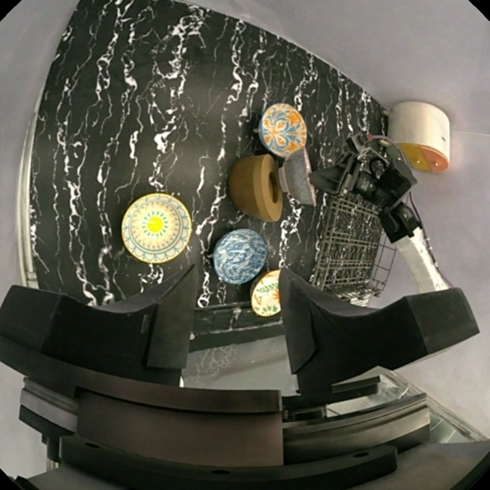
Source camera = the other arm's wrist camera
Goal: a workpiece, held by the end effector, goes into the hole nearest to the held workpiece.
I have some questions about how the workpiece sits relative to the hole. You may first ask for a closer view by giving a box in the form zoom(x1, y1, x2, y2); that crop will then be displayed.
zoom(230, 130, 330, 230)
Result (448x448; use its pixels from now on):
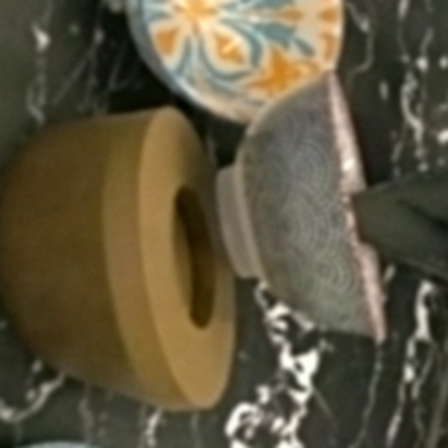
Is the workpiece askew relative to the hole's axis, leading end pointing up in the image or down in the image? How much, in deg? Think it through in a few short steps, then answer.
Leading end at (231, 223)
50 mm back along its center line: (341, 204)
If it were straight, that would be at (342, 210)
The difference has a component of 6.5 px up in the image
At about 2.3 px/mm, that's 6.5 / 2.3 = 2.8 mm
Its tail end leans asin(2.8 / 50) = 3° that way, so its leading end points down in the image
So: down, 3°
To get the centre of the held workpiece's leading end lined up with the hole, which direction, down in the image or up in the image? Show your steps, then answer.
Leading end at (231, 223), hole at (194, 256)
Gap along the axis ≈ 13.9 mm
Pushed straight in, it lands at (201, 227)
Its miss has a component of 28.7 px up in the image
Scale that way ≈ 2.26 px/mm
Offset = 28.7 / 2.26 = 12.7 mm
So: down
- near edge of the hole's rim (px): (172, 260)
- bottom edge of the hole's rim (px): (204, 329)
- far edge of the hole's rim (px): (213, 253)
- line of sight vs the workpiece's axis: 79°
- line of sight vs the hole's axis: 74°
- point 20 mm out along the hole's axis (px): (239, 251)
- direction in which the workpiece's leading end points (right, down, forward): [-0.92, 0.10, 0.38]
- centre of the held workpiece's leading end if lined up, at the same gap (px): (225, 253)
